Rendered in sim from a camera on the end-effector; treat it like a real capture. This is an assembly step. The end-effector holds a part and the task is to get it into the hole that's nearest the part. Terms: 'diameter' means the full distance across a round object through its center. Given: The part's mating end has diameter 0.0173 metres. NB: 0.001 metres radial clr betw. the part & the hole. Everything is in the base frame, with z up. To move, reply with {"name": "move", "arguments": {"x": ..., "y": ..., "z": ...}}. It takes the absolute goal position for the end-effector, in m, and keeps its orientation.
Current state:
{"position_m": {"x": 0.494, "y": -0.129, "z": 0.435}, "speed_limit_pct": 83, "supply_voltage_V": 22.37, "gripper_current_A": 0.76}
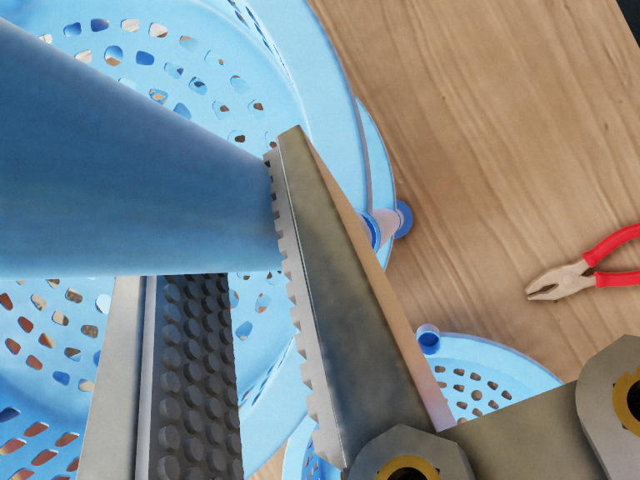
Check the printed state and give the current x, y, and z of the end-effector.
{"x": 0.494, "y": -0.129, "z": 0.435}
